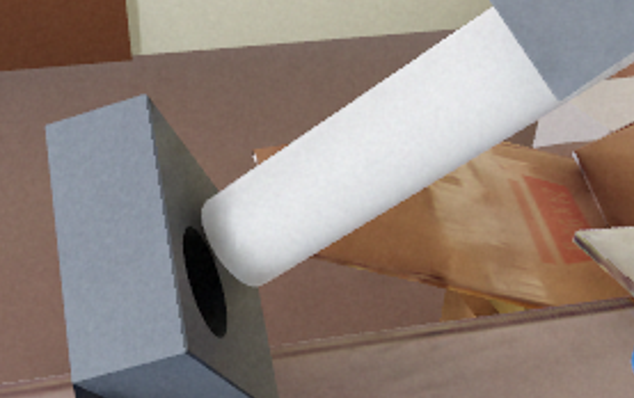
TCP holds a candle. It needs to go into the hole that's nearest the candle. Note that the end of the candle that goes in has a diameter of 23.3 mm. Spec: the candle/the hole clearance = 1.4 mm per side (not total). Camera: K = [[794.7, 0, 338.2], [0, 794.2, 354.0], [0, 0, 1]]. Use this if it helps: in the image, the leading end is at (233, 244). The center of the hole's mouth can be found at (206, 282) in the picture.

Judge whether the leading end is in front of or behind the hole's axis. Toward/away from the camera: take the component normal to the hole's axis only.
Behind
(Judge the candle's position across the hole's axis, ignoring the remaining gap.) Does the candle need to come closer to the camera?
Yes.
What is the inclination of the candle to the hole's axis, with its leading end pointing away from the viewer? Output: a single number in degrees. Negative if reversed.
14
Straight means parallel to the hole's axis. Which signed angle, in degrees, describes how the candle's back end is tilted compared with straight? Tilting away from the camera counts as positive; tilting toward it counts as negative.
-14°
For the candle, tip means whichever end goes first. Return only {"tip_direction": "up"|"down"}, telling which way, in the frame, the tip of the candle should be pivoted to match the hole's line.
{"tip_direction": "up"}
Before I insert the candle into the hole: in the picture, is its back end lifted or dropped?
Lifted
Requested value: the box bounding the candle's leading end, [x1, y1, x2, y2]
[199, 200, 264, 288]
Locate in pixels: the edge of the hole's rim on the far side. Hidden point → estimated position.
(219, 277)
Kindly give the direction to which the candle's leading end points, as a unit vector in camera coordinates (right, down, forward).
[-0.81, 0.43, 0.39]
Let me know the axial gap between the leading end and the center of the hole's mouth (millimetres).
6.5 mm
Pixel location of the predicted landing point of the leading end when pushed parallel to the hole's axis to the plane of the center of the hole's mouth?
(207, 251)
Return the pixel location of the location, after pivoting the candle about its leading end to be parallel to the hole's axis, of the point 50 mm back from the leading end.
(439, 185)
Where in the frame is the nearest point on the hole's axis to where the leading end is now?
(233, 274)
